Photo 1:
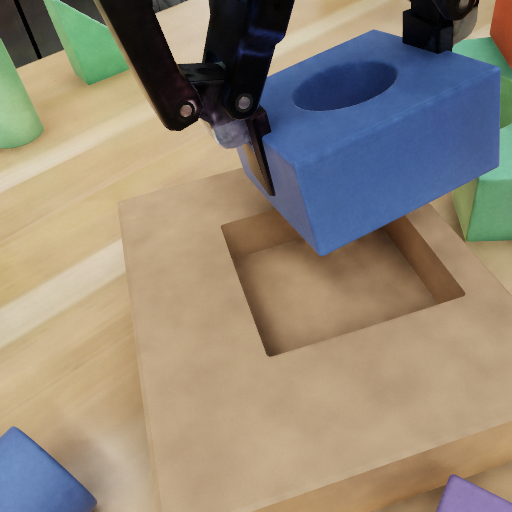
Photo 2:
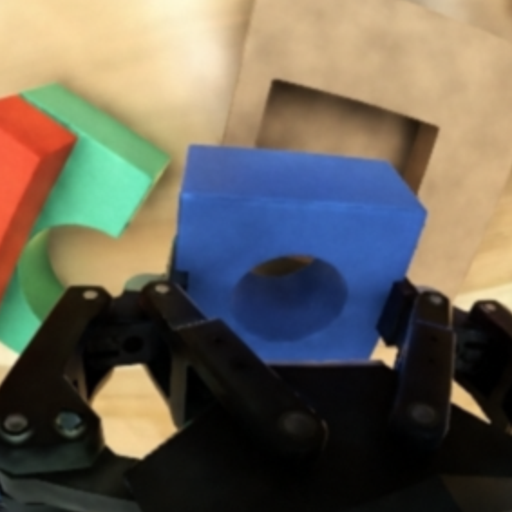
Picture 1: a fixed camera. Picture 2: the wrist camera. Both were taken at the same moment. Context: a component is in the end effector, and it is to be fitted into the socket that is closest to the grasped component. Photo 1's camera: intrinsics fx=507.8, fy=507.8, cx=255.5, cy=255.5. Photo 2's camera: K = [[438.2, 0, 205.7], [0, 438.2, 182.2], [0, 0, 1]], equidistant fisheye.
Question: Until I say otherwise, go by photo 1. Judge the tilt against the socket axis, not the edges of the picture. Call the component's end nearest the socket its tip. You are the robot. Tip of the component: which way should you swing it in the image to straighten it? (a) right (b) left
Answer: b

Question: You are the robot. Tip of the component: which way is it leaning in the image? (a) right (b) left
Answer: a

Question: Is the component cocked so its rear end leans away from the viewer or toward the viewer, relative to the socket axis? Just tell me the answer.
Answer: away

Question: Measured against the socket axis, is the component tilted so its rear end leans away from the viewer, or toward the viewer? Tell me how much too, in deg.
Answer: 4 degrees away

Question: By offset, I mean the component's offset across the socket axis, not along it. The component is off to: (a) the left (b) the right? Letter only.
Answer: b

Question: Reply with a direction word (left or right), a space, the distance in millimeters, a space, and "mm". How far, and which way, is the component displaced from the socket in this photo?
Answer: right 11.9 mm

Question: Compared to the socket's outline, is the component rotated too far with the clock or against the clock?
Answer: against

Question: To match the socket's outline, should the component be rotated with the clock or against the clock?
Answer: with

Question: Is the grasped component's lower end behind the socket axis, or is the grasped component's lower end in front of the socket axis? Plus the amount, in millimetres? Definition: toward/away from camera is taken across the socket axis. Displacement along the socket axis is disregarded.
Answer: 26.4 mm behind

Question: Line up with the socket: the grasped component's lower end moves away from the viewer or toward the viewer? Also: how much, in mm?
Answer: 26.4 mm toward
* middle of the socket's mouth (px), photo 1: (330, 256)
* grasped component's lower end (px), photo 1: (358, 171)
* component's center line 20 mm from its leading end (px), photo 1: (349, 128)
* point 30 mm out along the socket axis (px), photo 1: (327, 198)
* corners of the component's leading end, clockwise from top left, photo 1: (244, 175), (384, 108), (502, 166), (321, 259)
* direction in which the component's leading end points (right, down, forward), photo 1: [0.29, 0.74, 0.61]
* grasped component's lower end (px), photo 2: (277, 238)
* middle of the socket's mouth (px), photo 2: (334, 186)
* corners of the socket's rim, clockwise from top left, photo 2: (271, 77), (440, 126), (382, 279), (228, 243)
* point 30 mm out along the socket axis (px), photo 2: (346, 213)
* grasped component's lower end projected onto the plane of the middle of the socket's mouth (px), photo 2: (276, 216)
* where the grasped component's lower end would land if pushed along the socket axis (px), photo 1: (357, 213)

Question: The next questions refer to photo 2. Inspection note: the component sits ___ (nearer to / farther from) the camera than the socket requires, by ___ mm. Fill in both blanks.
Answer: Farther from, 6.9 mm

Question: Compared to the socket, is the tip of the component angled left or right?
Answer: Left.
